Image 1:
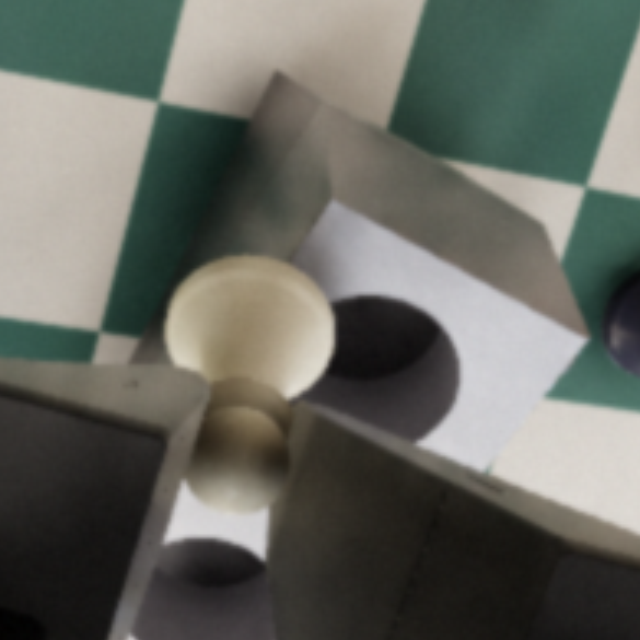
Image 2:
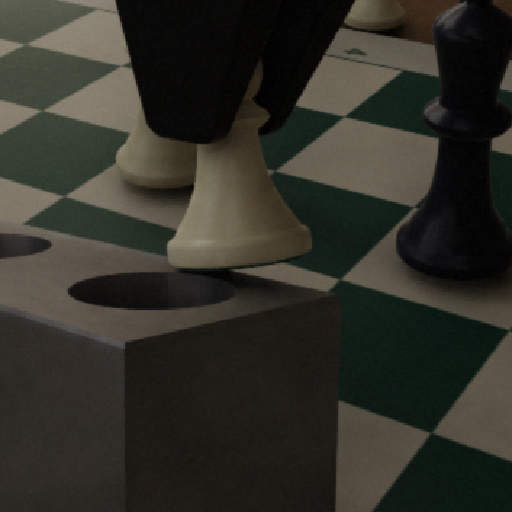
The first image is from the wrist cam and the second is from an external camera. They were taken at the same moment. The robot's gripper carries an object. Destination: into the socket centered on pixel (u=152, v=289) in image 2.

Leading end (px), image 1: (250, 322)
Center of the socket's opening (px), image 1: (368, 376)
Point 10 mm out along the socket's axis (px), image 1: (373, 417)
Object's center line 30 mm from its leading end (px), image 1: (233, 481)
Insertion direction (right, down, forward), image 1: [0.10, -0.39, 0.92]
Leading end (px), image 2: (240, 260)
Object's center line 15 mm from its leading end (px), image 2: (229, 154)
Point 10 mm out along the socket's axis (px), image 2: (152, 215)
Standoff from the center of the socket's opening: 1.7 mm
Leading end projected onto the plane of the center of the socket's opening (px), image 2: (240, 271)
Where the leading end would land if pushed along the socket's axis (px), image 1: (250, 316)
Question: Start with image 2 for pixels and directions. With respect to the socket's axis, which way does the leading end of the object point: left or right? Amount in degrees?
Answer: Right, 6 degrees
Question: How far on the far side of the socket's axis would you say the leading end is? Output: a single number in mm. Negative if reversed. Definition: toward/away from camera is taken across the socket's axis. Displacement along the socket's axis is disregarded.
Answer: +11.8
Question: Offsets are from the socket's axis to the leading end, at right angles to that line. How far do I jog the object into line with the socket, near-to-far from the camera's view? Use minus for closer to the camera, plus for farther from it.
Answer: -11.8 mm
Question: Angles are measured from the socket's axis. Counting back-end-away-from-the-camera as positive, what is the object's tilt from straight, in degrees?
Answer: 4 degrees
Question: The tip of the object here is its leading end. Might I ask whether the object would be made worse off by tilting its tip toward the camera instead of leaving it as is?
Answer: Yes
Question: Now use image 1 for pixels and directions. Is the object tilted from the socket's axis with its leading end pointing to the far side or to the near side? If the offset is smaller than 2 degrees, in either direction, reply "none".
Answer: Near side
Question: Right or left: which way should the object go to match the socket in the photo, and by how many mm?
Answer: Right, 14.4 mm
